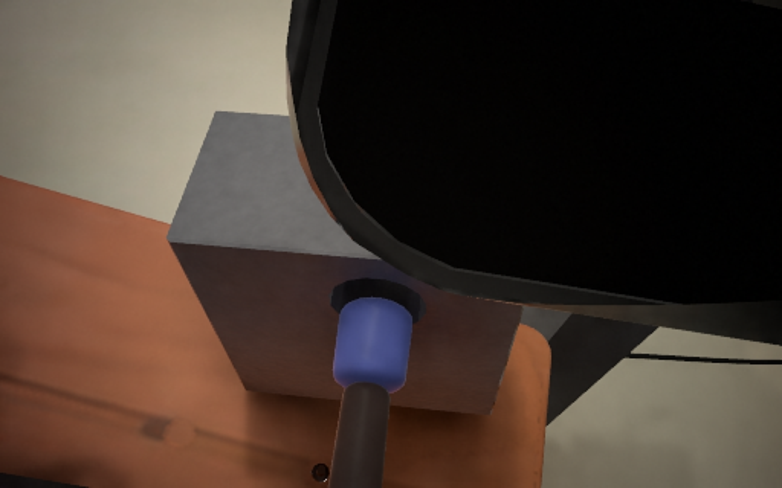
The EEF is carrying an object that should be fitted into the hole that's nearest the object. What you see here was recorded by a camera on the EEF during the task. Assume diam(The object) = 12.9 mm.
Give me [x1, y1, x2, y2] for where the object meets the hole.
[200, 138, 550, 488]
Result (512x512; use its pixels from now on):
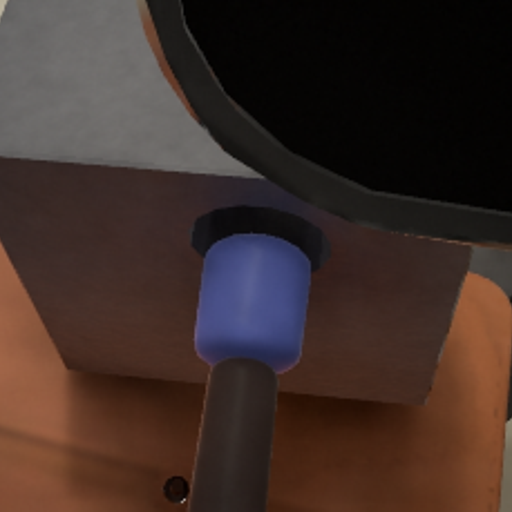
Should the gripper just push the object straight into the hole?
Not yet. Swing the object's tail end 5° to the near side, pivoting on its leading end. Then push it straight in.
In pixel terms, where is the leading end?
(260, 248)
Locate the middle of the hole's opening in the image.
(259, 244)
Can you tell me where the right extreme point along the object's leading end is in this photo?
(310, 255)
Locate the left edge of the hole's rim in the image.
(187, 234)
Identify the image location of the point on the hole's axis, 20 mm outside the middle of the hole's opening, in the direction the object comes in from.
(237, 401)
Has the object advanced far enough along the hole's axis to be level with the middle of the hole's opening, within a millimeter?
Yes
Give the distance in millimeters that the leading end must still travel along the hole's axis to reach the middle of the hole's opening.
0.3 mm
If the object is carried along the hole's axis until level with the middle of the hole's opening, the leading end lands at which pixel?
(260, 246)
